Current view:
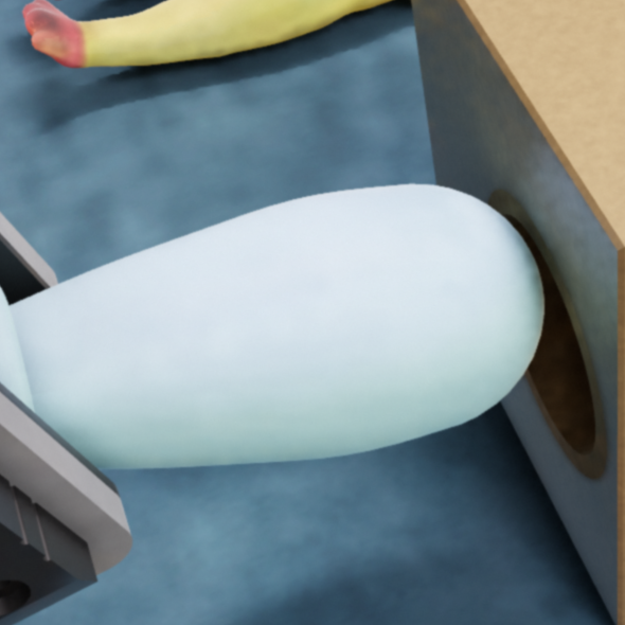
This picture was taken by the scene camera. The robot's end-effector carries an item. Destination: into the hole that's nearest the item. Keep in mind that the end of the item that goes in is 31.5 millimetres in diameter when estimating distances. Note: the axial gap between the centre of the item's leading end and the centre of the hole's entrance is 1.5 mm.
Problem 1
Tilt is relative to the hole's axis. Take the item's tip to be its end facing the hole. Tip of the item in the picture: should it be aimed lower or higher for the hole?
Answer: higher

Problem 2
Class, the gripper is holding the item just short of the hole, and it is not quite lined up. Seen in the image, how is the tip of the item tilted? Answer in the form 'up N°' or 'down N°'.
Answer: down 6.5°

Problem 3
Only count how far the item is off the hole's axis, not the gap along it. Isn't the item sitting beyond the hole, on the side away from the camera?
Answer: No

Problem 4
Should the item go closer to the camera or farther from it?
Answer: Farther

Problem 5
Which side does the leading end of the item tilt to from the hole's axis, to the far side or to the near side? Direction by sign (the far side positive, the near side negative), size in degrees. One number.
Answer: 9.9

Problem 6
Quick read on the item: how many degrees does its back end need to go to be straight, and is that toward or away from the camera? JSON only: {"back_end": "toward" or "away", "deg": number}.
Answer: {"back_end": "away", "deg": 9.9}

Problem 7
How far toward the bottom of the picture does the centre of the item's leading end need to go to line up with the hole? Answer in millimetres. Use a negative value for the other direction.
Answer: 7

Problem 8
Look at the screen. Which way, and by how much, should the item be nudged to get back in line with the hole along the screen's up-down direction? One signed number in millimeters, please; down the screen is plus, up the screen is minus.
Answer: +7 mm

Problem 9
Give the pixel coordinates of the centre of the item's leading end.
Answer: [531, 285]

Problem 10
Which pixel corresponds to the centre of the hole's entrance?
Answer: [543, 335]

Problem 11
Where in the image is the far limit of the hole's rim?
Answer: [517, 342]

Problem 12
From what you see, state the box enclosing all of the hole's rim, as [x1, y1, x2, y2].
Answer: [495, 214, 595, 455]

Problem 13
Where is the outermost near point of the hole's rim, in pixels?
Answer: [573, 327]

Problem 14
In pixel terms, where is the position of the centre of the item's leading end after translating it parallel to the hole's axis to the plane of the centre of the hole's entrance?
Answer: [542, 281]

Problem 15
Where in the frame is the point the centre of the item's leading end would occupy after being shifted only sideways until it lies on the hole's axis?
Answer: [533, 339]
